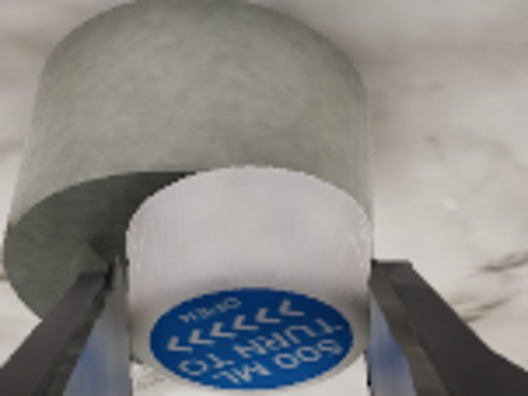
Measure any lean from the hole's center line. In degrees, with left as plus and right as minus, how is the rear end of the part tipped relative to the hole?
-3.9°
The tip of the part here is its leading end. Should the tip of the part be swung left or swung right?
It should be swung right.
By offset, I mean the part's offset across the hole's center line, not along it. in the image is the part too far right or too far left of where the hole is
too far right
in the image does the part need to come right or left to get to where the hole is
left
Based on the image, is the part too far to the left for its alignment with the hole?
No
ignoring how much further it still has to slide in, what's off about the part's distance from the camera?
it's too close
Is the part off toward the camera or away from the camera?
toward the camera
